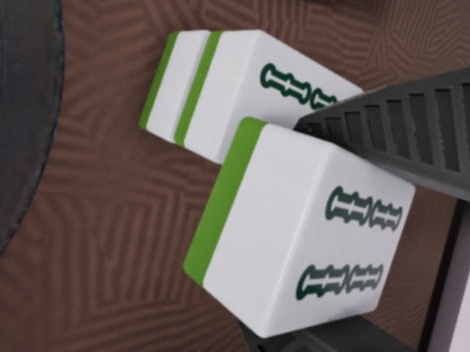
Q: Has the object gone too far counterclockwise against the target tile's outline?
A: No

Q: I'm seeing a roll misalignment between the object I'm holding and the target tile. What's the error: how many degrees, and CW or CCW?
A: 3° CW

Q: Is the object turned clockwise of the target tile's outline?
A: Yes.

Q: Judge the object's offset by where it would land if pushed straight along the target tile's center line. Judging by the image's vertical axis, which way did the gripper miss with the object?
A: Down

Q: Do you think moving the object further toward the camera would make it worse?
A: Yes

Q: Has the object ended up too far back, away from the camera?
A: No

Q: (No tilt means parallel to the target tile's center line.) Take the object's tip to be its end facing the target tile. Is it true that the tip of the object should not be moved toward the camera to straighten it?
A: Yes
